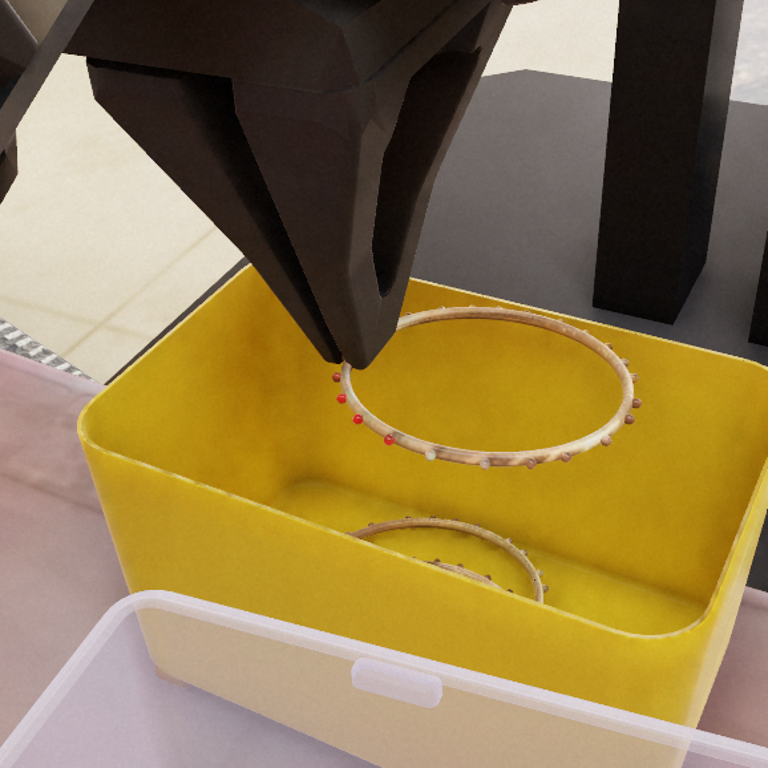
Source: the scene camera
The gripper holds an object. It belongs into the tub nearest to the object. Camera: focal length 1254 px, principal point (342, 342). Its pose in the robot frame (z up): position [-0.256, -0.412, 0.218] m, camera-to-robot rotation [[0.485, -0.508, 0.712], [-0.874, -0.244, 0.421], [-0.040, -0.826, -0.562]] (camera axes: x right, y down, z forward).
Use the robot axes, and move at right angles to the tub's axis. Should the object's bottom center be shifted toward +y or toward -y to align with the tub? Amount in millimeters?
10.4 mm +y

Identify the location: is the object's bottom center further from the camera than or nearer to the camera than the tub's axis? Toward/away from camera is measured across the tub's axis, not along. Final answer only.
nearer

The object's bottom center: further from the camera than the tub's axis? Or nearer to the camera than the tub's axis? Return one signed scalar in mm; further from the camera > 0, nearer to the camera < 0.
-4.0

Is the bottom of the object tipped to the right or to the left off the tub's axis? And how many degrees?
2 degrees left

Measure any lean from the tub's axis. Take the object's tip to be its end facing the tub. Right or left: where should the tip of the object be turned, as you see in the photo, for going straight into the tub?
right

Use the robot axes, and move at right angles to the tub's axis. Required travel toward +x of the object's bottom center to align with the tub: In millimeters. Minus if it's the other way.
-0.2

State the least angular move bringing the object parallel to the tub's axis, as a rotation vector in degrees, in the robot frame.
[0, -5, 0]

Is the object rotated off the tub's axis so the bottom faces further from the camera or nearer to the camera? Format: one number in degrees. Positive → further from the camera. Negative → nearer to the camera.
-5

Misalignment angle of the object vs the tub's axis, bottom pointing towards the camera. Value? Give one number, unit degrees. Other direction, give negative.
5

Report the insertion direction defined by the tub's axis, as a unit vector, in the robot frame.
[0.00, 0.00, -1.00]

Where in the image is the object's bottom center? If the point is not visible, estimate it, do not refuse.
(485, 385)

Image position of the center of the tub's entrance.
(435, 407)

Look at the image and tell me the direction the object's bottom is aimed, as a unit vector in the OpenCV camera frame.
[0.00, 0.87, 0.49]

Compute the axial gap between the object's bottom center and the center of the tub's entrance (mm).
8.6

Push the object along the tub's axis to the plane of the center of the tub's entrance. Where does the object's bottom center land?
(484, 420)
